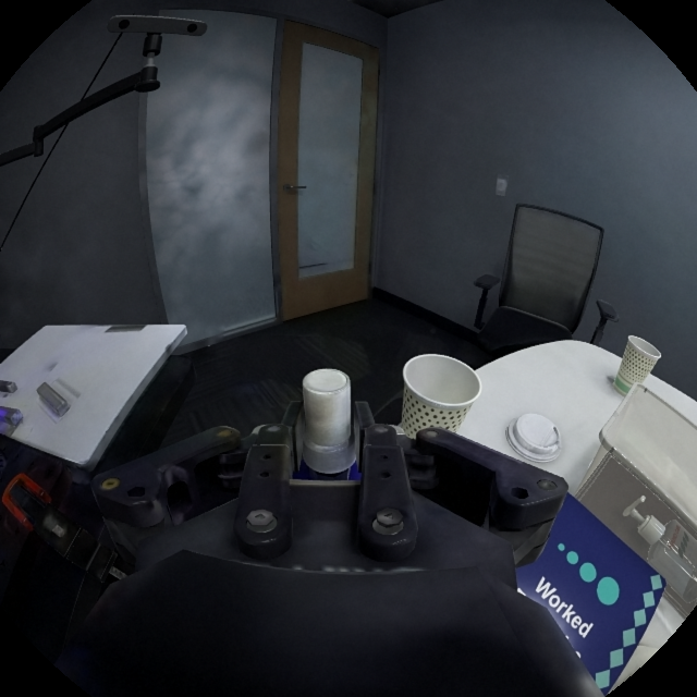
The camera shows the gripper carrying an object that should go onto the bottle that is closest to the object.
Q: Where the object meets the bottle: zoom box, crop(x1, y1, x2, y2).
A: crop(260, 370, 420, 530)
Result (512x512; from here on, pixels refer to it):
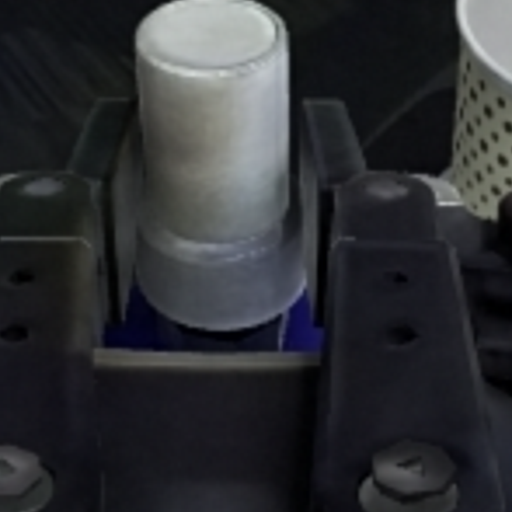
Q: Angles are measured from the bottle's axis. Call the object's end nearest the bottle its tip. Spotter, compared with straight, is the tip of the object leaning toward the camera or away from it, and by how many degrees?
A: Toward the camera, 5°
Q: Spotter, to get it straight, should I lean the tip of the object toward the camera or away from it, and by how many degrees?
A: Away from the camera, 5°
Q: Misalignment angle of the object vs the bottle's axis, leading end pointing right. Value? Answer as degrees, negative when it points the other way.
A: 2
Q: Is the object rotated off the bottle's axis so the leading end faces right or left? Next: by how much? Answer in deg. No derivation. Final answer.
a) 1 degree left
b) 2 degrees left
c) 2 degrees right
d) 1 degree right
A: c
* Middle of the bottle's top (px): x=223, y=288
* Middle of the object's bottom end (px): x=222, y=267
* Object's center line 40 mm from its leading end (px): x=213, y=71
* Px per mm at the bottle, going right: 5.8
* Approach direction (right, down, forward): [-0.04, 0.86, 0.51]
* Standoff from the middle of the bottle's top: 5.6 mm
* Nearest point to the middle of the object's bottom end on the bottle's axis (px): x=222, y=268
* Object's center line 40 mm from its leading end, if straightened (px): x=221, y=87
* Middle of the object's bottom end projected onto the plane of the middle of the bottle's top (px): x=222, y=287
